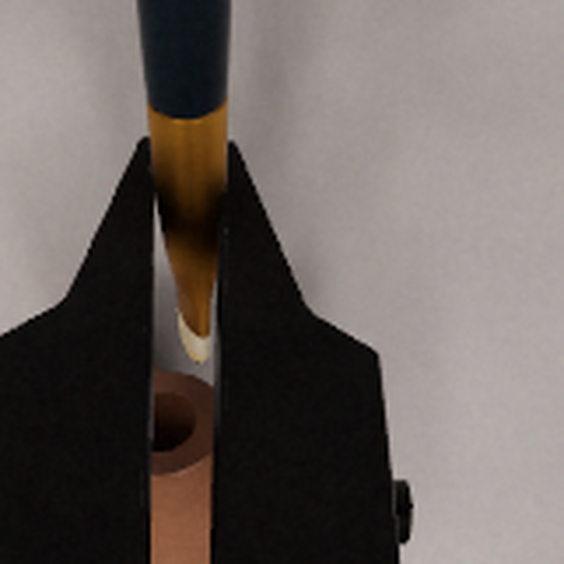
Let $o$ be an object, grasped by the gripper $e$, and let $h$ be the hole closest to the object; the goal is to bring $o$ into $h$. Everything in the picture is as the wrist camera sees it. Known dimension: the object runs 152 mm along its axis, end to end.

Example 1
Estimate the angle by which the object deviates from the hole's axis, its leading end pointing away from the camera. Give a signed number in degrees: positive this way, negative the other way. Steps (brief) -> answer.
Leading end at [194, 355]
50 mm back along its center line: [185, 43]
If it were straight, that would be at [114, 2]
The difference has a component of 48.2 px closer to the camera
At about 6.1 px/mm, that's 48.2 / 6.1 = 7.9 mm
Its rear end leans asin(7.9 / 50) = 9° that way, so its leading end points farther from the camera
Final answer: 9
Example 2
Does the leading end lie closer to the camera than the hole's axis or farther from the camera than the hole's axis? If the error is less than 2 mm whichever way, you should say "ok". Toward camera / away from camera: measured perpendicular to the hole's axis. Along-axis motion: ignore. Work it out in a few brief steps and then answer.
Leading end at [194, 355], hole at [160, 421]
Gap along the axis ≈ 2.5 mm
Pushed straight in, it lands at [197, 368]
Its miss has a component of 43.4 px farther from the camera
Scale that way ≈ 6.51 px/mm
Offset = 43.4 / 6.51 = 6.7 mm
Final answer: farther
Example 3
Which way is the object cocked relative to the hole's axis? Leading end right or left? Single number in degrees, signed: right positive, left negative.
-6
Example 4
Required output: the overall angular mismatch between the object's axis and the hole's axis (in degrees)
11°
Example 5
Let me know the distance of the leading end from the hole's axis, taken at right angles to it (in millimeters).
8.8 mm
